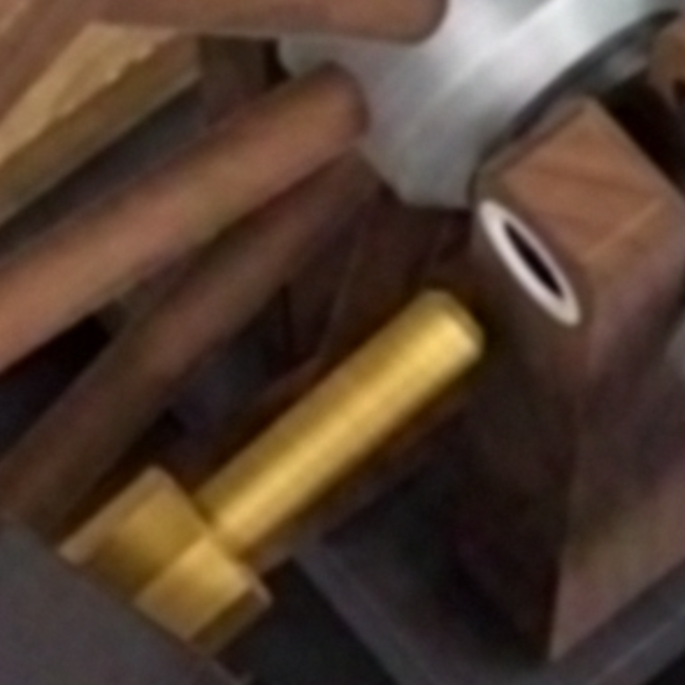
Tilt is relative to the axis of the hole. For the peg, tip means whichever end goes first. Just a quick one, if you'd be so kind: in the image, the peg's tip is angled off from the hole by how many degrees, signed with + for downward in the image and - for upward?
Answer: -4°
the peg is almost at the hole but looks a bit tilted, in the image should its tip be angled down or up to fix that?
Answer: its tip should be angled down.
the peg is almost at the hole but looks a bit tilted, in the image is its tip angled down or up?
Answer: its tip is angled up.
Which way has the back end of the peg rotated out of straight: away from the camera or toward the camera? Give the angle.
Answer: Away from the camera, 9°
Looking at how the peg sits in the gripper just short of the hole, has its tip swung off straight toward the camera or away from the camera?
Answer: Its tip has swung 9° toward the camera.
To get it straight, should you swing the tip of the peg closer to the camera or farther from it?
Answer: farther
